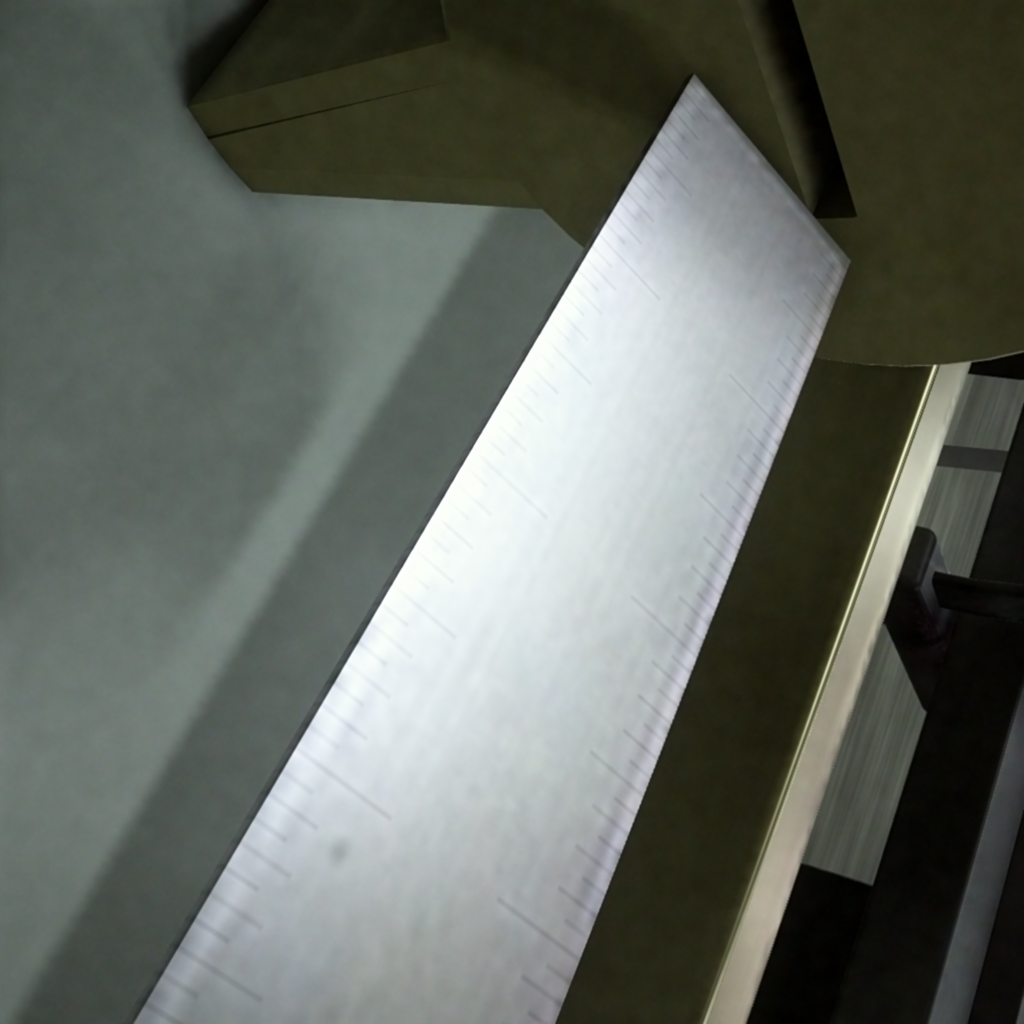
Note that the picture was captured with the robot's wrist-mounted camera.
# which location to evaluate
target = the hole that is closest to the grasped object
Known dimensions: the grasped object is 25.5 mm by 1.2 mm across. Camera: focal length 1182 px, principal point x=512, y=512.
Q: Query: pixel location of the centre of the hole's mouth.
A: x=798, y=107
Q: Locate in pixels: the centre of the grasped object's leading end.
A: x=771, y=172
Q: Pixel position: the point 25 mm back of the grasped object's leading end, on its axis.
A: x=692, y=336
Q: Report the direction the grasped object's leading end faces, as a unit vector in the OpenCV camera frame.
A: [0.40, -0.73, 0.55]
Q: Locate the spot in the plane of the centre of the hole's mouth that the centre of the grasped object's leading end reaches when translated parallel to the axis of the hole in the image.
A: x=788, y=136
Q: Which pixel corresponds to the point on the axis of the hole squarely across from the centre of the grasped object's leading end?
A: x=781, y=144
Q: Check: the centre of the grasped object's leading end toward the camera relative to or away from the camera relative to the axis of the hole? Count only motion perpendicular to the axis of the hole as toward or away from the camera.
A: away
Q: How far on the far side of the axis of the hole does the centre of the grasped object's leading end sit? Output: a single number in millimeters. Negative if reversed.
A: +4.0
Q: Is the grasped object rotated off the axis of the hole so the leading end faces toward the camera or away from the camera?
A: away
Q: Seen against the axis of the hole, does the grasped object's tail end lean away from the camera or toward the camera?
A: toward
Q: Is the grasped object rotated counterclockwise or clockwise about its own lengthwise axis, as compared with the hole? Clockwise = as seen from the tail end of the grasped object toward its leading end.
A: counterclockwise
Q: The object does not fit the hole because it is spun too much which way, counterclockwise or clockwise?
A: counterclockwise
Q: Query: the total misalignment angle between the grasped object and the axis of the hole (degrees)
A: 10°
